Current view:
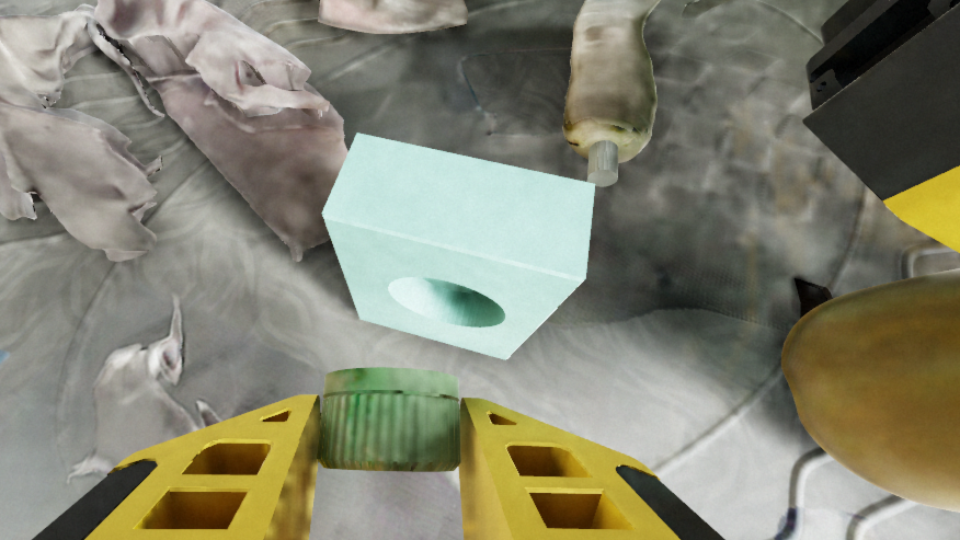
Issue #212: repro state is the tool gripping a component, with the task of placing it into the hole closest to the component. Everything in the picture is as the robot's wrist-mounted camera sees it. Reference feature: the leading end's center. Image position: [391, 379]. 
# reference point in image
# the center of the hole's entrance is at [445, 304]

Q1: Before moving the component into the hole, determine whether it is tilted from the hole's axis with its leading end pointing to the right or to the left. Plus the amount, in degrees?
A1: Left, 15 degrees
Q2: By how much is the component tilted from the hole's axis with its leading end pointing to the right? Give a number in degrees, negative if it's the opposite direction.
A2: -15
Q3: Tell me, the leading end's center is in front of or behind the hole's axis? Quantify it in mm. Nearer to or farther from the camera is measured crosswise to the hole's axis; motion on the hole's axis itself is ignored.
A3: In front, 7.7 mm
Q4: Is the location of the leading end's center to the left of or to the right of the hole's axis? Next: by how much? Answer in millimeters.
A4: Left, 7.4 mm
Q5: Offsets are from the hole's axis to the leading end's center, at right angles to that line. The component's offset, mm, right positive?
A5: -7.4 mm
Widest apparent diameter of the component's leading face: 133 px
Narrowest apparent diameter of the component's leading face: 21 px
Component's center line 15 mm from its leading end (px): [389, 457]
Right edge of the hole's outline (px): [503, 321]
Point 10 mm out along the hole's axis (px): [435, 342]
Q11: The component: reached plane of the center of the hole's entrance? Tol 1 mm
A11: No
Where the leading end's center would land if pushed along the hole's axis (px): [419, 285]
